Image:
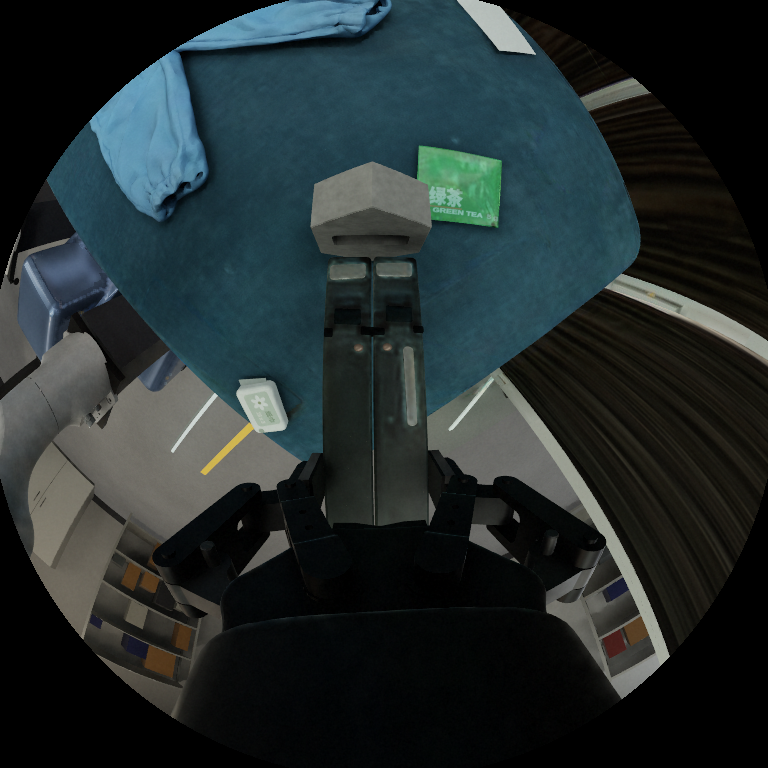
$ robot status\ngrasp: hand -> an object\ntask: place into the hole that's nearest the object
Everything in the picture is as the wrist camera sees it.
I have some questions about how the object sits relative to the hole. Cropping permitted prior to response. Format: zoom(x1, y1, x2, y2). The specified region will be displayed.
zoom(210, 200, 640, 630)
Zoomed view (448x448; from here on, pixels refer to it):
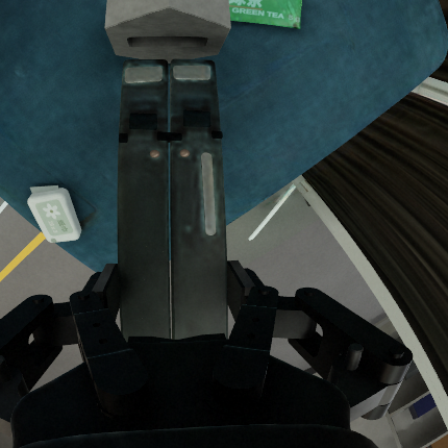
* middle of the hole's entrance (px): [167, 41]
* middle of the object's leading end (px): [169, 64]
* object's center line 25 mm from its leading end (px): [168, 97]
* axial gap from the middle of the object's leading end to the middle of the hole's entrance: 27.3 mm
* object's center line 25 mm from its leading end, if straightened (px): [169, 101]
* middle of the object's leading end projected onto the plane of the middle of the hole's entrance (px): [168, 28]

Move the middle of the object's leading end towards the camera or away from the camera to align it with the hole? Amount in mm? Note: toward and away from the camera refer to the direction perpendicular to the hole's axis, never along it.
21.6 mm away

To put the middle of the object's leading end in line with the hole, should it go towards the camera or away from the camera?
away

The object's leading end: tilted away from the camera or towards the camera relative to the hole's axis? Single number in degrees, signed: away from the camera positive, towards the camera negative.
14

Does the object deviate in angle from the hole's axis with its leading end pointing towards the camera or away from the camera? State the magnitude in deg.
14° away

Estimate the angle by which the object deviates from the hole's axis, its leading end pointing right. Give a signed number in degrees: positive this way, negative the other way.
1
